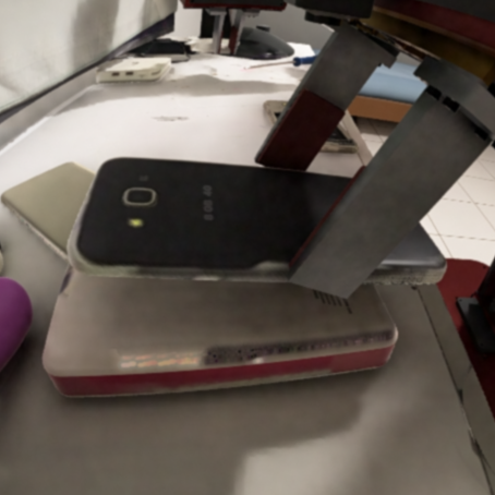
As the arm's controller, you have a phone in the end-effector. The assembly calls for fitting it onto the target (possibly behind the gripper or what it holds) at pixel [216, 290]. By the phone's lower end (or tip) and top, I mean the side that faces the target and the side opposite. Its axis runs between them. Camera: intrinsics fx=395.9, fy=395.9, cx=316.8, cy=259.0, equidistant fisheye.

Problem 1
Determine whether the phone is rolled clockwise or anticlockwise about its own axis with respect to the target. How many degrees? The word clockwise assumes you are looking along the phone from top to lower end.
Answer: 1° clockwise
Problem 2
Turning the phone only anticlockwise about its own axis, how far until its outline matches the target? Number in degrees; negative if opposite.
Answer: 1
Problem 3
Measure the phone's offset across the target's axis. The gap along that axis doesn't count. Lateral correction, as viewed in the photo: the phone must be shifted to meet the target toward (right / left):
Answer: Left
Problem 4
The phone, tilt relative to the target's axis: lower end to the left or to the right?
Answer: Left
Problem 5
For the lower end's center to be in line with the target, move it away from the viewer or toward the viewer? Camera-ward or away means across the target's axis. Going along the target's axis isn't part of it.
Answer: Toward
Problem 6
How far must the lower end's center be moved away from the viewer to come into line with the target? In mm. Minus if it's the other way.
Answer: -6.5
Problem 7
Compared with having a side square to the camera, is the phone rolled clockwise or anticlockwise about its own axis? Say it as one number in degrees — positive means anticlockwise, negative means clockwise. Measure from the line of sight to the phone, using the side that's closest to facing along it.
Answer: 15
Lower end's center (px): (263, 222)
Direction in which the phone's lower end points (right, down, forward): [-0.25, 0.76, 0.59]
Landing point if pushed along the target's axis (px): (259, 281)
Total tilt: 6°
